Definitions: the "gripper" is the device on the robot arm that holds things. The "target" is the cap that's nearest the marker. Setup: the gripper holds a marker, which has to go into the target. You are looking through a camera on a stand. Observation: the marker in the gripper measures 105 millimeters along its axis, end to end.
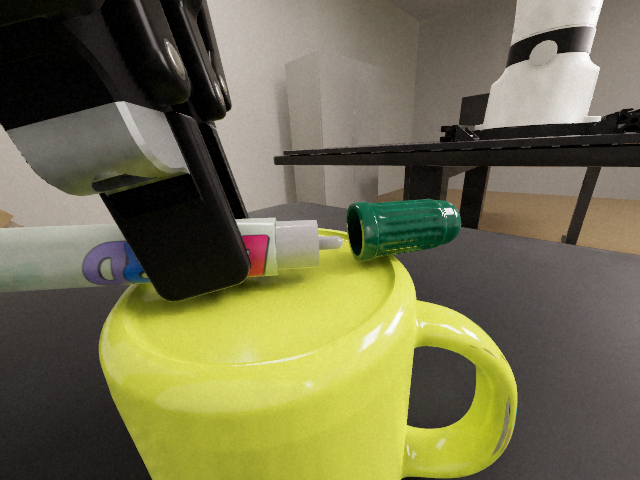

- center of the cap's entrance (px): (354,232)
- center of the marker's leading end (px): (342,242)
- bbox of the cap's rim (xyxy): [347, 208, 362, 255]
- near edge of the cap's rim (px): (361,230)
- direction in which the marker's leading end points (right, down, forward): [0.99, -0.05, 0.10]
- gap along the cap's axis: 5.4 mm
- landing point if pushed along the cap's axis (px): (360,240)
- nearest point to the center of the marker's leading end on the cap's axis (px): (337,234)

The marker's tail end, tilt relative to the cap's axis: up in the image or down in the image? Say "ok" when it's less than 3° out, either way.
up

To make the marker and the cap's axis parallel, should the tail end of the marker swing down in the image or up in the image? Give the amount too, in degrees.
down, 4°

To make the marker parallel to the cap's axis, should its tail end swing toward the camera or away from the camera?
toward

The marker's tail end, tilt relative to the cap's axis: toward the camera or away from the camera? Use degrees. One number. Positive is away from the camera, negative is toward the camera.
2

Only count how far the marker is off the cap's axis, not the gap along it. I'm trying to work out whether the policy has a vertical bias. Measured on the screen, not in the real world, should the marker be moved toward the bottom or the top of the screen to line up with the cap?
Top

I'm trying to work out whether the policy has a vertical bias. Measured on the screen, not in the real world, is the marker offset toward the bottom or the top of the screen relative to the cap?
Bottom

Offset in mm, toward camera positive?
5.5 mm

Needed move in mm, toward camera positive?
-5.5 mm
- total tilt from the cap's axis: 4°
